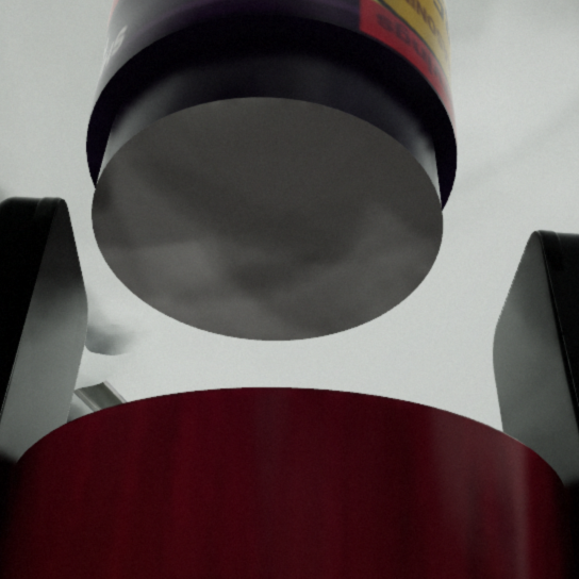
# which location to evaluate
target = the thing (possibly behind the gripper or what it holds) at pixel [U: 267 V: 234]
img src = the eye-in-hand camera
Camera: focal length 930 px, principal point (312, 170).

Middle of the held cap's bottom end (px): (288, 509)
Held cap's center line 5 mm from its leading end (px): (286, 565)
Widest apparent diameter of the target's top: 349 px
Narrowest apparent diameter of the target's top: 239 px
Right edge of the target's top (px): (442, 243)
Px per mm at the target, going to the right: 8.3
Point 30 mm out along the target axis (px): (252, 461)
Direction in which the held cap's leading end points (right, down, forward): [0.02, -0.77, 0.64]
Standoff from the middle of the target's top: 35 mm
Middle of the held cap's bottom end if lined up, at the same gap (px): (249, 505)
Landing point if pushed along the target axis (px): (297, 238)
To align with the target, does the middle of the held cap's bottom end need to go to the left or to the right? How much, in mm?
4 mm left
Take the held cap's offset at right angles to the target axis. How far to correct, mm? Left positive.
4 mm
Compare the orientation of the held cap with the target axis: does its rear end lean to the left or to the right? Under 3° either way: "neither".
neither
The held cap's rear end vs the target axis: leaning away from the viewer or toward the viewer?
Away
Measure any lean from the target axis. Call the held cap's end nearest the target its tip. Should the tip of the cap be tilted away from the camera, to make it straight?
Yes
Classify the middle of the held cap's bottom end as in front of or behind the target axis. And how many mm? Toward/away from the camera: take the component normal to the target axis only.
0 mm
